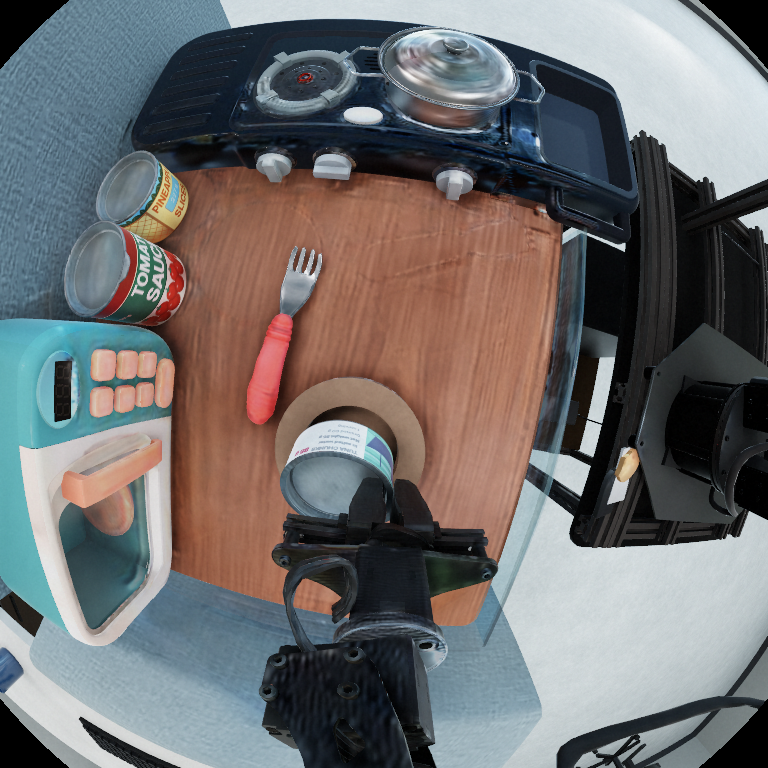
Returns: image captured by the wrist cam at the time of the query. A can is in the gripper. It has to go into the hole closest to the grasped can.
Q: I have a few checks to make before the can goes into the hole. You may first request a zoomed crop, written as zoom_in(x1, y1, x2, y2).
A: zoom_in(280, 360, 480, 560)
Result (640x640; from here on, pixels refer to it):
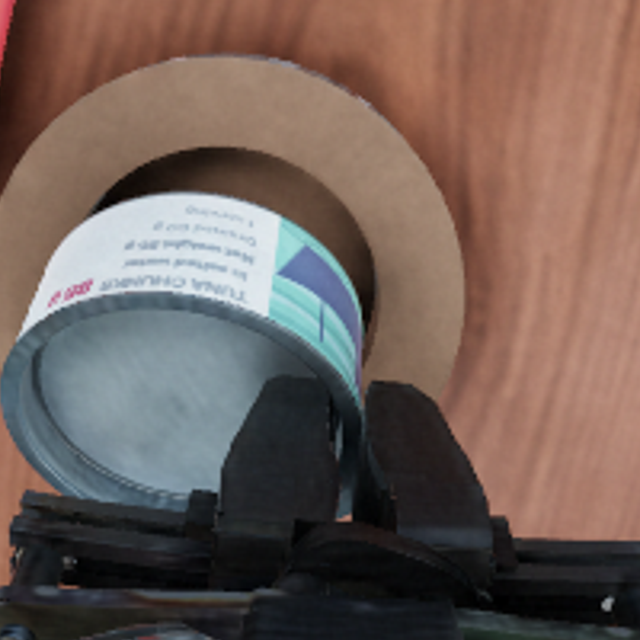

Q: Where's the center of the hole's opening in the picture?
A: [220, 303]

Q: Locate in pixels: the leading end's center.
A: [201, 320]

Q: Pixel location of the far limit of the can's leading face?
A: [166, 421]

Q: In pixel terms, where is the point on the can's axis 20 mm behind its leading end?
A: [186, 388]

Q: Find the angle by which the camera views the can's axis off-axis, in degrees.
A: 42°

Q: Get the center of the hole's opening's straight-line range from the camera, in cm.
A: 23.8 cm

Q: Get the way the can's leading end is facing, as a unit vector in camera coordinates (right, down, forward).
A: [0.04, -0.48, 0.88]

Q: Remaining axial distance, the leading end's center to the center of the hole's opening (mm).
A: Unclear at this size: roughly 0 to 24 mm. A closer look would settle it.

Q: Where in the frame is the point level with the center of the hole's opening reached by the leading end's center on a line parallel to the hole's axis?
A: [207, 301]

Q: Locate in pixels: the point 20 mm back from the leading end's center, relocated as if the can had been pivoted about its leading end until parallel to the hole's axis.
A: [191, 349]

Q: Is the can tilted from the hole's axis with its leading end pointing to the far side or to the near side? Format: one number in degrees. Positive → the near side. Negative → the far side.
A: +25

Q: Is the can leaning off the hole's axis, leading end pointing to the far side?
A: No

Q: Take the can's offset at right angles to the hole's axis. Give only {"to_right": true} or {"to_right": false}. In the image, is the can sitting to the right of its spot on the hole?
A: {"to_right": false}

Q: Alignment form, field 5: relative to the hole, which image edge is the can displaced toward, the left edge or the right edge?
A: Left edge
